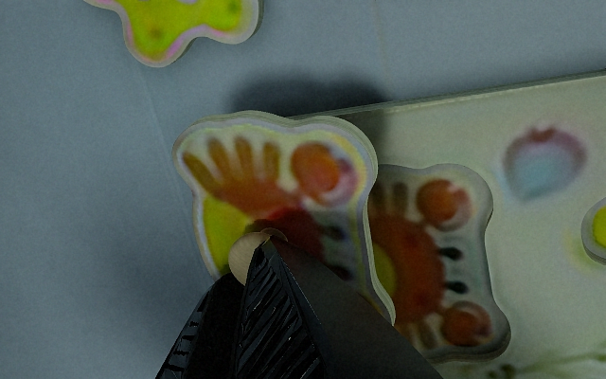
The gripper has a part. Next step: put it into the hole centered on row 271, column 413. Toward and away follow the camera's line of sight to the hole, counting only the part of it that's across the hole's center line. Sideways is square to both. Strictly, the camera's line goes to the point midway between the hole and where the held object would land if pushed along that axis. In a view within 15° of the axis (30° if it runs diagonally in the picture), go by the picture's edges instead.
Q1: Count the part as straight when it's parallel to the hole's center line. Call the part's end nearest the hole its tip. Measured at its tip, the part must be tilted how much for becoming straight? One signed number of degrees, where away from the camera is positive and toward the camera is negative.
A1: +6°

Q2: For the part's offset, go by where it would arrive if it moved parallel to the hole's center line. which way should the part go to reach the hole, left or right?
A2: right

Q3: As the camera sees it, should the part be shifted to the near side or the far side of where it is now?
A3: the far side

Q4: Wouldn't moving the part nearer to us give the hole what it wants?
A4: No

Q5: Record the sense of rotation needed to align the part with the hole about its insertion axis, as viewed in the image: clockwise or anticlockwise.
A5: anticlockwise

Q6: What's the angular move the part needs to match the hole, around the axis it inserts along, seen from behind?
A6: 5 degrees counterclockwise
